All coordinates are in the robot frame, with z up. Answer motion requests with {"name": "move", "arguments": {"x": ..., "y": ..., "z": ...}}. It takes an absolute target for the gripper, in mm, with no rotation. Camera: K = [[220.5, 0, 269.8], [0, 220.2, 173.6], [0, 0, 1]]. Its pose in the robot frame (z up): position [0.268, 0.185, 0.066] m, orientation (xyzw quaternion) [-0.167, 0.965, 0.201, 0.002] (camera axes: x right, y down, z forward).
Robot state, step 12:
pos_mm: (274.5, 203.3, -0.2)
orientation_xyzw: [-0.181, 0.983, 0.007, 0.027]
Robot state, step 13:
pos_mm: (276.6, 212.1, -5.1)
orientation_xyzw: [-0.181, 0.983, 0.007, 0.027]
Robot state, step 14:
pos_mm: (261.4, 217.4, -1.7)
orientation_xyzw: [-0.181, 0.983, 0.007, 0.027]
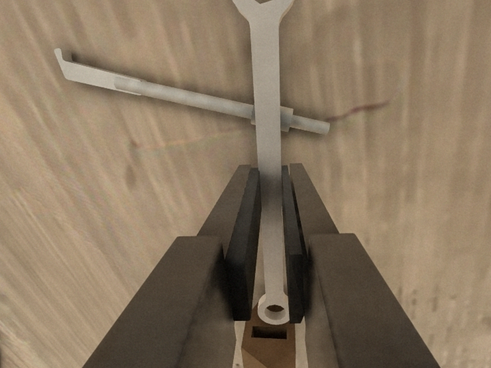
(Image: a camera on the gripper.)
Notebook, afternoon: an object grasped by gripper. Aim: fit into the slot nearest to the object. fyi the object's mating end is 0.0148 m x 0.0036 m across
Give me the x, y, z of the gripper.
(261.4, 217.4, -1.7)
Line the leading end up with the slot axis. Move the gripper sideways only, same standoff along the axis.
{"name": "move", "arguments": {"x": 264.6, "y": 218.6, "z": -3.3}}
